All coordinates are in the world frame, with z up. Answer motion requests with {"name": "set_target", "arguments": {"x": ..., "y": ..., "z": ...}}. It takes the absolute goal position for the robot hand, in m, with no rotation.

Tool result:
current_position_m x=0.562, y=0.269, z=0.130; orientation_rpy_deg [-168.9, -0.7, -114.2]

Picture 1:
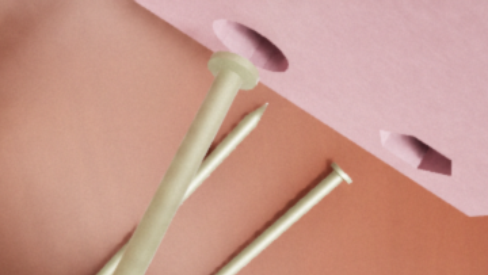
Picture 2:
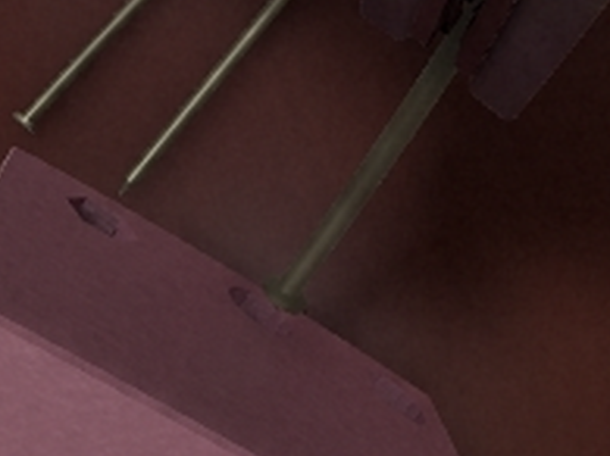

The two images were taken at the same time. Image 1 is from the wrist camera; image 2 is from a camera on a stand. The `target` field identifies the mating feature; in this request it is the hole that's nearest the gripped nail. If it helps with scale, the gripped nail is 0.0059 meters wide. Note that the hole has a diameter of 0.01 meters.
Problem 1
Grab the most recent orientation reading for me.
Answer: [-168.9, -0.7, -114.2]

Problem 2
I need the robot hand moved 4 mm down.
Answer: {"name": "set_target", "arguments": {"x": 0.562, "y": 0.269, "z": 0.126}}
